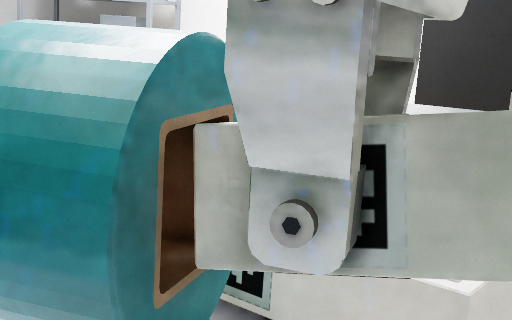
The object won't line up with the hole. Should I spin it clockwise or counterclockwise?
Spin it 10.3° counterclockwise.
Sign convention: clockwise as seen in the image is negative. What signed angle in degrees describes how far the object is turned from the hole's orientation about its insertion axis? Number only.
-10.3
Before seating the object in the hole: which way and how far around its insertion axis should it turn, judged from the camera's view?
counterclockwise 10.3°
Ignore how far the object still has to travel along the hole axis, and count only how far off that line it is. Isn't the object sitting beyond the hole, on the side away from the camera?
Yes
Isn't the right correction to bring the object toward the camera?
Yes
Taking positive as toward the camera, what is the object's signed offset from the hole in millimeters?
-1.2 mm
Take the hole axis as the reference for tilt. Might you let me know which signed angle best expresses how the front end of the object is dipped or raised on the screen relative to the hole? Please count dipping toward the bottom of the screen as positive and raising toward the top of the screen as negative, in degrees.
+8.1°
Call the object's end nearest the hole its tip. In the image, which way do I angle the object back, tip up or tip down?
Tip up
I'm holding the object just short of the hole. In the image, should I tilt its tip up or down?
Up
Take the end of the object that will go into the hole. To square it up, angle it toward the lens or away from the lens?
Toward the lens
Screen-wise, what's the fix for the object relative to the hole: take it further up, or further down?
Take it further down on the screen.
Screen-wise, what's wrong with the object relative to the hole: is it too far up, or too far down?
It's too far up on the screen.
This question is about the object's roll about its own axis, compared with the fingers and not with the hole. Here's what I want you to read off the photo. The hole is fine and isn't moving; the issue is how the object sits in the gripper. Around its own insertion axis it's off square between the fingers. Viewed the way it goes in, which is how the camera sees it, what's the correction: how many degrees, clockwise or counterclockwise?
10.7 degrees counterclockwise
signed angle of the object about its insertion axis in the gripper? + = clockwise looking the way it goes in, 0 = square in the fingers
+10.7°
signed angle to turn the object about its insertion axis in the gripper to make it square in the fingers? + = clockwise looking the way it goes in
-10.7°
